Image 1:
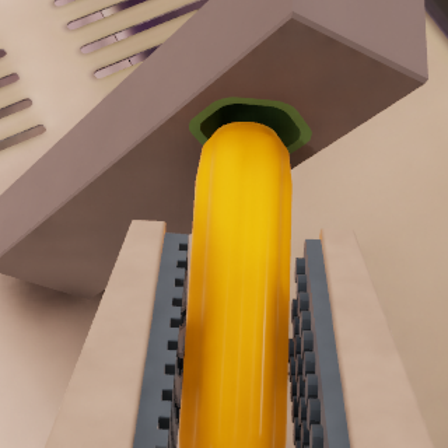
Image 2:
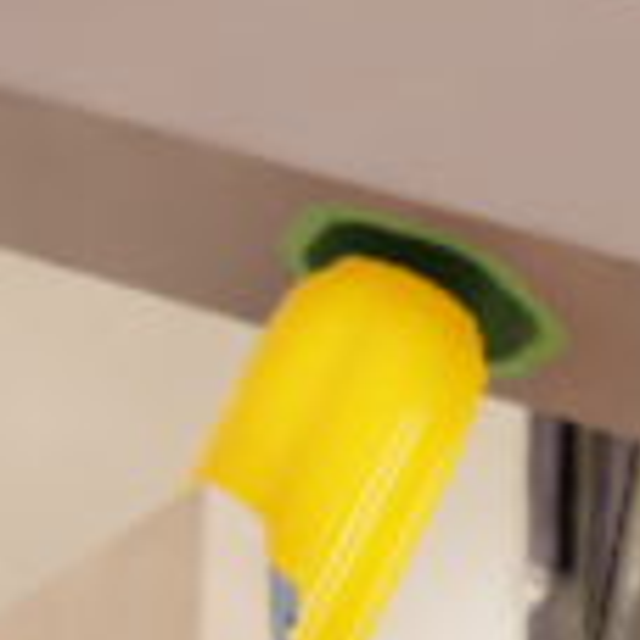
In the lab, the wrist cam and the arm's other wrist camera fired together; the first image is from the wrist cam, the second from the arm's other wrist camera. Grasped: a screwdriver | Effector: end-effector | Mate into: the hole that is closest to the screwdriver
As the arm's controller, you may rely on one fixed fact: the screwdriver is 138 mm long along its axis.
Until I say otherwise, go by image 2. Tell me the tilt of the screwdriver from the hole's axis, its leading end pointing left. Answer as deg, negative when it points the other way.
-2

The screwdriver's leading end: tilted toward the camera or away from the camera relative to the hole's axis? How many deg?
Toward, 3°

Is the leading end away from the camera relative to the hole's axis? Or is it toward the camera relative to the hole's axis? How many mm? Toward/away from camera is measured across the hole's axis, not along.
0 mm
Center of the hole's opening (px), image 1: (250, 131)
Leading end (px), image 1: (246, 133)
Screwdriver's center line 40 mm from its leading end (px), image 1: (232, 409)
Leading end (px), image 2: (409, 294)
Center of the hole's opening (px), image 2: (420, 294)
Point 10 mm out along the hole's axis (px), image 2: (350, 445)
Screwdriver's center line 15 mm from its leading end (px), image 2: (290, 522)
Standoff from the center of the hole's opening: 0 mm
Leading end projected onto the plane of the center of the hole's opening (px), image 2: (412, 288)
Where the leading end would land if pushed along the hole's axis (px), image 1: (246, 131)
